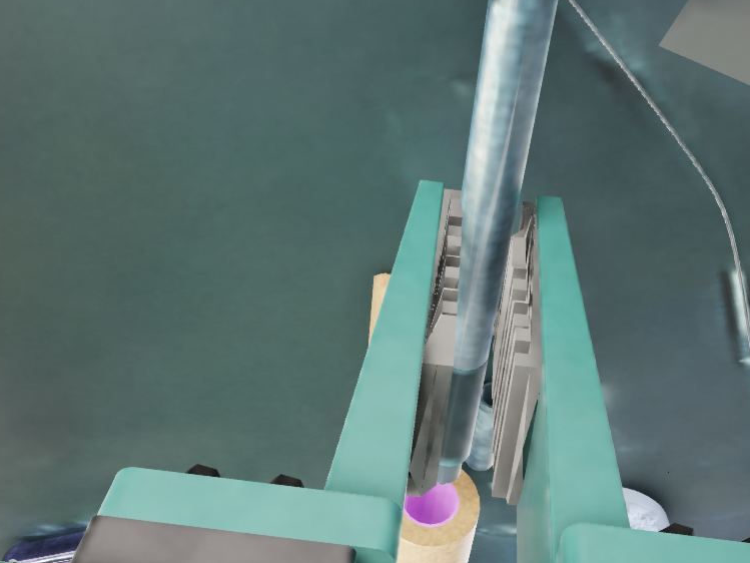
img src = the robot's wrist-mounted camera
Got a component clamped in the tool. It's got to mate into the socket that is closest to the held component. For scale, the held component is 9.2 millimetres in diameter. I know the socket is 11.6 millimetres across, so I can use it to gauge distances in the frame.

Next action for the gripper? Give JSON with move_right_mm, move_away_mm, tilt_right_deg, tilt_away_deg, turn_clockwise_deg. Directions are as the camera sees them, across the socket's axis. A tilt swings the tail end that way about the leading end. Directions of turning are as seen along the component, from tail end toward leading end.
{"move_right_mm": -2.0, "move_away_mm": -0.6, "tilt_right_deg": 0, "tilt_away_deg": 2, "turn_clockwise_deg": 0}
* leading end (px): (442, 483)
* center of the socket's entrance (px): (429, 499)
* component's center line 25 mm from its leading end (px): (453, 415)
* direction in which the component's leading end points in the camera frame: [-0.10, 0.72, 0.68]
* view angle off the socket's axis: 31.9°
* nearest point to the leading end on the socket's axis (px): (432, 483)
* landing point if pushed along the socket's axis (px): (439, 499)
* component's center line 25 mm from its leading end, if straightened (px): (455, 412)
